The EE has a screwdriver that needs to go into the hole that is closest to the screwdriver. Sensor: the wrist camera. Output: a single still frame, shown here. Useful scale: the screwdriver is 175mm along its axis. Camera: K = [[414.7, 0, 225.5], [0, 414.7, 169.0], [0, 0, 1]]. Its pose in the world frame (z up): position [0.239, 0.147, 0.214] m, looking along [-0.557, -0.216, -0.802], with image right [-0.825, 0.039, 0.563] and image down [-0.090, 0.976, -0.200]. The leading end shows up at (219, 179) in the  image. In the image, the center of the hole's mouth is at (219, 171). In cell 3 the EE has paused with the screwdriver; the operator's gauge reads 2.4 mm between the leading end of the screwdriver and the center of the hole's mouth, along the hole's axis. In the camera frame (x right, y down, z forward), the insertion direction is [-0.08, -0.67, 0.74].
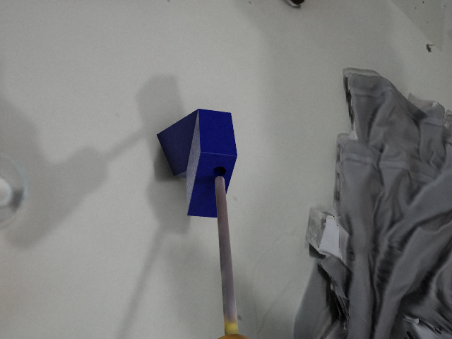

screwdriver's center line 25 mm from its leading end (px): (222, 214)
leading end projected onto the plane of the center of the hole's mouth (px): (219, 176)
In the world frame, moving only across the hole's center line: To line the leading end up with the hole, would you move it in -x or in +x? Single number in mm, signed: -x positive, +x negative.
-1.4
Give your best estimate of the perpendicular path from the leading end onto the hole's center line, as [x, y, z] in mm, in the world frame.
[1.4, -1.9, 2.3]
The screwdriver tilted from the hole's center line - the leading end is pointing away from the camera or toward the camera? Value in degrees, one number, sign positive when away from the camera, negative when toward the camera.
6
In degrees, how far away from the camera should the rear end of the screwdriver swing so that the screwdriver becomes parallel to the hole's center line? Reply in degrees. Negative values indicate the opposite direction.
6
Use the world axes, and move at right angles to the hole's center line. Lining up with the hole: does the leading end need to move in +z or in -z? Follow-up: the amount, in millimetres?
+z, 2.3 mm
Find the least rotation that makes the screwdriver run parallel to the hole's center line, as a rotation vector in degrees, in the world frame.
[-5, -1, 4]
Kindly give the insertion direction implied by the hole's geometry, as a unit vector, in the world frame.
[-0.29, -0.82, -0.50]
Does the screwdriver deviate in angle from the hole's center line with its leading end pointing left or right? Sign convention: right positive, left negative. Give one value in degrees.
1
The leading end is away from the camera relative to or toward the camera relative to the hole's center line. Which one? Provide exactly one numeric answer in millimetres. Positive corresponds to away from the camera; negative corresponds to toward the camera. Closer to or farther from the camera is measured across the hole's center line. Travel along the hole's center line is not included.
3.2
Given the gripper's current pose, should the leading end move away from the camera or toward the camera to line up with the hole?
toward
